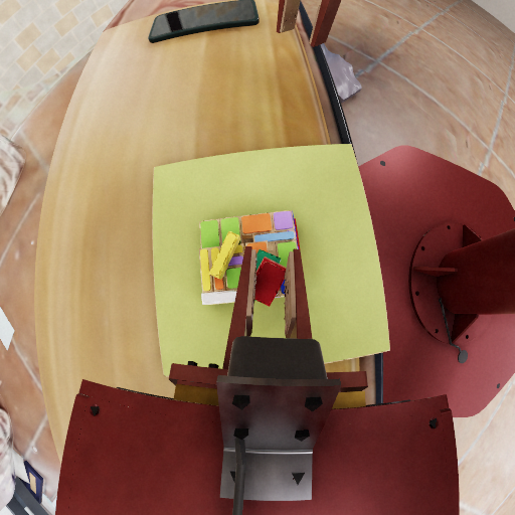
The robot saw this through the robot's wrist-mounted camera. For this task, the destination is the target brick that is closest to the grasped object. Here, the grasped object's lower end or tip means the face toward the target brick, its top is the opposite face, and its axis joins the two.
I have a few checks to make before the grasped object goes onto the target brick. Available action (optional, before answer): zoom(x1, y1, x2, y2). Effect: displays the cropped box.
zoom(220, 220, 330, 330)
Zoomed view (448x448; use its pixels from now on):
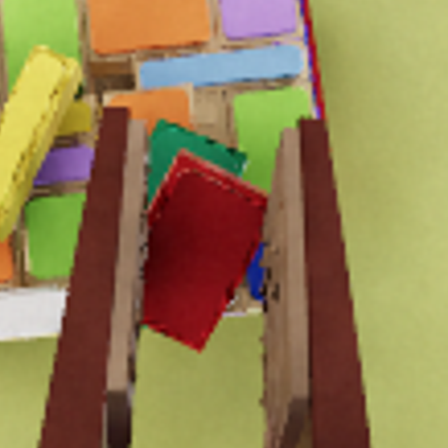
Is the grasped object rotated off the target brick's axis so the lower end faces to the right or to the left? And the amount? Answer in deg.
1° left
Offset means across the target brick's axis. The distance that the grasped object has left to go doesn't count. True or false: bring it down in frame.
False
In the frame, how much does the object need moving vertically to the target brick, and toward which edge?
3.8 mm, toward the top edge
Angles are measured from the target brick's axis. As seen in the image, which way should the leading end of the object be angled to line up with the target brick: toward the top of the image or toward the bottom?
bottom
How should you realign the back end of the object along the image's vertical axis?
Tilt it up
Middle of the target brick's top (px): (163, 224)
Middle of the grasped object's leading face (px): (190, 242)
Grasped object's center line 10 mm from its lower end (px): (191, 255)
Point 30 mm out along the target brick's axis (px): (155, 199)
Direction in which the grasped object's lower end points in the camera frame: [0.03, -0.09, 1.00]
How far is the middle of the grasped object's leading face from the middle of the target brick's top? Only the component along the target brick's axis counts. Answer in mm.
Can't tell exactly when looking along the axis: roughly 0 to 13 mm. A look from the side would help.
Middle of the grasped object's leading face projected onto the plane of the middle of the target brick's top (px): (191, 248)
